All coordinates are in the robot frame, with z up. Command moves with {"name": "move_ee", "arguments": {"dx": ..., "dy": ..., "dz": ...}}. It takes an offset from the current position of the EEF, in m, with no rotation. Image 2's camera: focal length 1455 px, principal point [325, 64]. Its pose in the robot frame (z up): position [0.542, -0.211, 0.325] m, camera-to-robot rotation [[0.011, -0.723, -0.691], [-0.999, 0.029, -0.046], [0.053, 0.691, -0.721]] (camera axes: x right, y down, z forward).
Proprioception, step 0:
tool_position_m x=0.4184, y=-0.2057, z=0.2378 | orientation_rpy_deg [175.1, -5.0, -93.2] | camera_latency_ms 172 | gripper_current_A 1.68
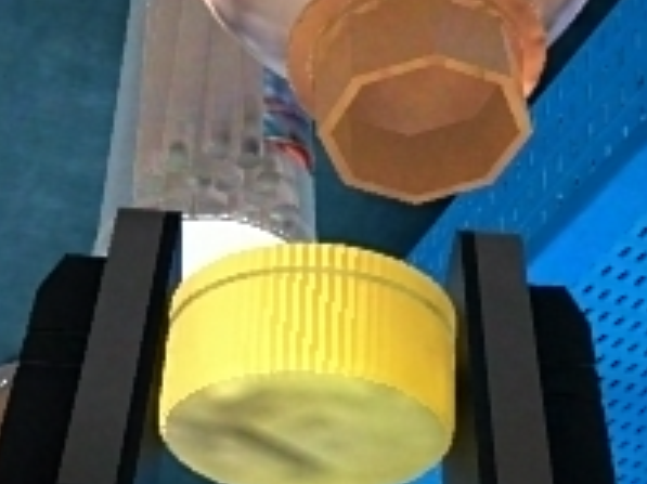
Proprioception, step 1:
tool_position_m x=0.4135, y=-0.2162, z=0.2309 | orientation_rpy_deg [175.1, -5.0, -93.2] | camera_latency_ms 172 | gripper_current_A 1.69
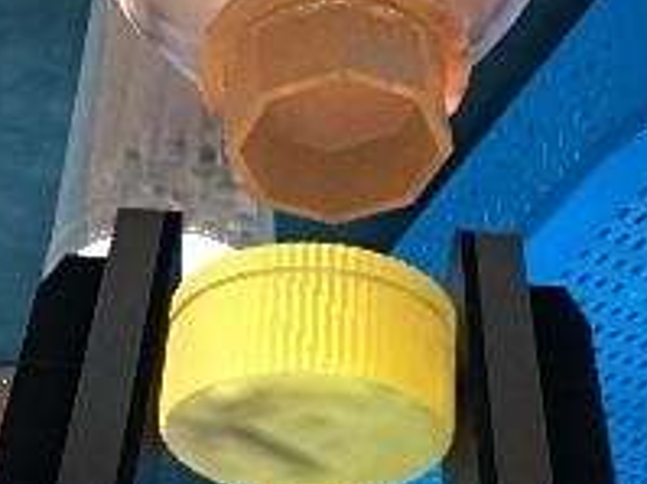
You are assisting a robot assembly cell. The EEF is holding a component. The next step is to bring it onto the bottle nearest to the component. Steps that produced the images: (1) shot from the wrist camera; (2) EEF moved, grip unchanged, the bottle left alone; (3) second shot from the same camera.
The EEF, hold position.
{"name": "move_ee", "arguments": {"dx": 0.0000, "dy": 0.0000, "dz": 0.0000}}
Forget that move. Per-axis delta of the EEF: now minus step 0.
x=-0.0049, y=-0.0105, z=-0.0069
